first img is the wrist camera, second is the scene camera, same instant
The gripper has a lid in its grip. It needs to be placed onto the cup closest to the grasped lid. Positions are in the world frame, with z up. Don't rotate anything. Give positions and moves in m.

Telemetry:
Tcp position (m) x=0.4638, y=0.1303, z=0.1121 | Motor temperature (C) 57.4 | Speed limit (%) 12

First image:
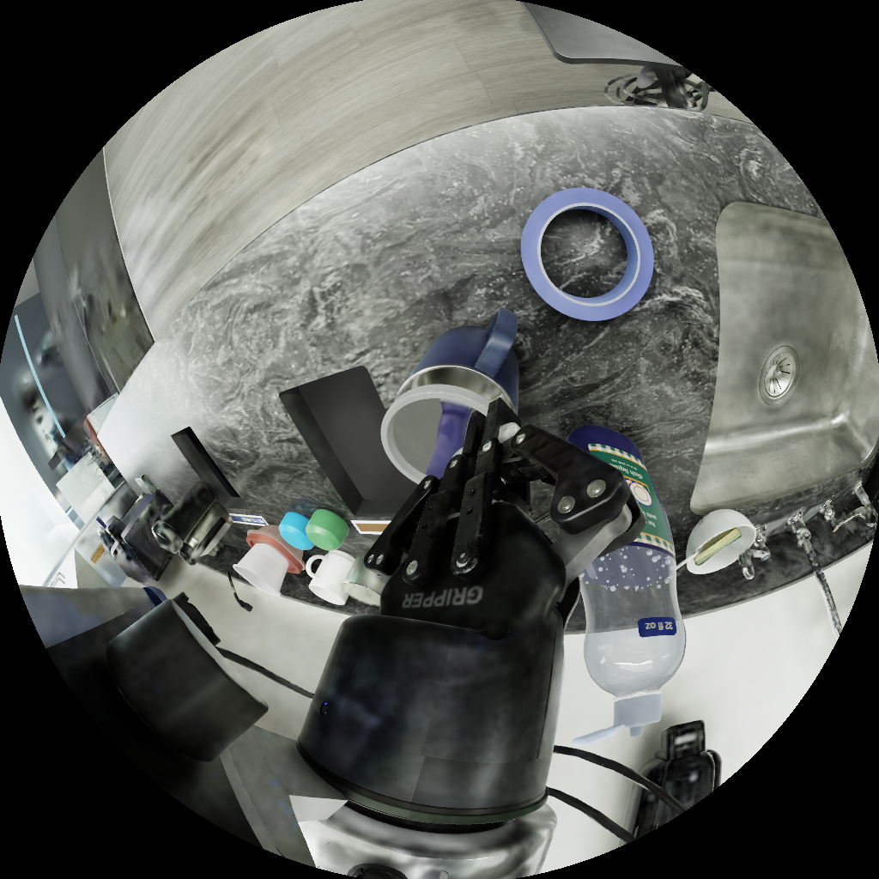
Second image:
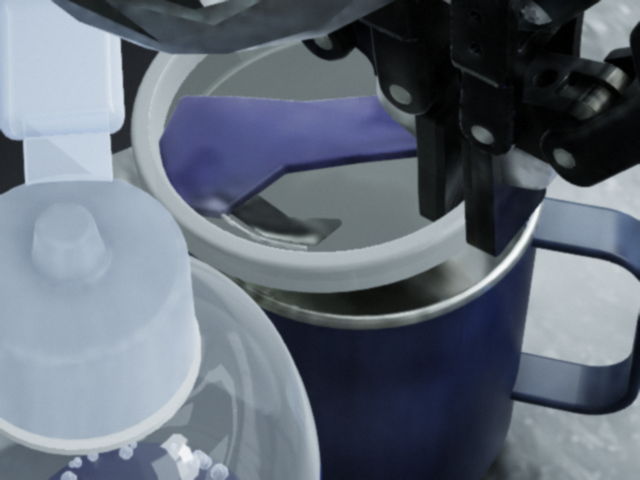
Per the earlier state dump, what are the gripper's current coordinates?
x=0.4638, y=0.1303, z=0.1121
